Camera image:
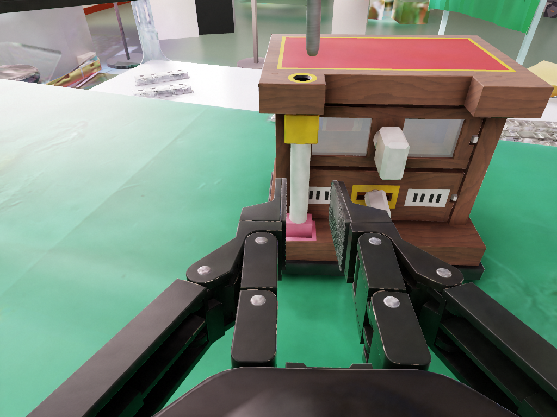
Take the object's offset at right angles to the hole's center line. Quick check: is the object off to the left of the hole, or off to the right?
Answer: It's off to the right.

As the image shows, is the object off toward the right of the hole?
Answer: Yes

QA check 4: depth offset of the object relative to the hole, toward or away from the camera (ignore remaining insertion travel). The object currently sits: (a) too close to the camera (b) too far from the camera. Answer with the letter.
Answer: b

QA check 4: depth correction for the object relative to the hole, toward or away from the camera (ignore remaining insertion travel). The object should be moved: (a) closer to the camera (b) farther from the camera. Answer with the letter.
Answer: a

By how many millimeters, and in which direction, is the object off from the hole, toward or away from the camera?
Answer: 5.7 mm away from the camera
